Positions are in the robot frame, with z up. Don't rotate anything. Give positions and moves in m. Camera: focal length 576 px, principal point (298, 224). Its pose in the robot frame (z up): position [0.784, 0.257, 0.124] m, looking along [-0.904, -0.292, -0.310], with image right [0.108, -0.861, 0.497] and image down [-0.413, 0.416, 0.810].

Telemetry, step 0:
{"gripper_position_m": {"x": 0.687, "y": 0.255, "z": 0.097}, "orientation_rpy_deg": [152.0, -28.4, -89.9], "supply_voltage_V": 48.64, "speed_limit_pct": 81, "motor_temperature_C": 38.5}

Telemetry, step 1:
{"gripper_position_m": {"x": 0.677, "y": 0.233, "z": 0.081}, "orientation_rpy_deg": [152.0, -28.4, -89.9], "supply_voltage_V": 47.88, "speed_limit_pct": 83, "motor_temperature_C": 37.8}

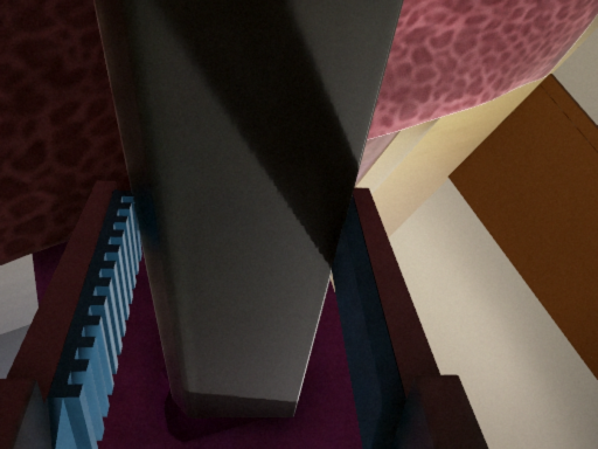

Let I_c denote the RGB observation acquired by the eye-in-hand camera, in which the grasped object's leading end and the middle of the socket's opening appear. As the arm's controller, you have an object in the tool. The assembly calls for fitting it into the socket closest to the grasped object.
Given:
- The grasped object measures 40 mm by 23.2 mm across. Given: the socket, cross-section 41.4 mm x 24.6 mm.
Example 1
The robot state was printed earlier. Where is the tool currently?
{"x": 0.677, "y": 0.233, "z": 0.081}
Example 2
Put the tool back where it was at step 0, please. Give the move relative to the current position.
{"x": 0.010, "y": 0.022, "z": 0.016}
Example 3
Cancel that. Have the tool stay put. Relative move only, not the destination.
{"x": 0.000, "y": 0.000, "z": 0.000}
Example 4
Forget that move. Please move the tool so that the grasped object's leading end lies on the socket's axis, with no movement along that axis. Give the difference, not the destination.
{"x": 0.000, "y": 0.006, "z": 0.000}
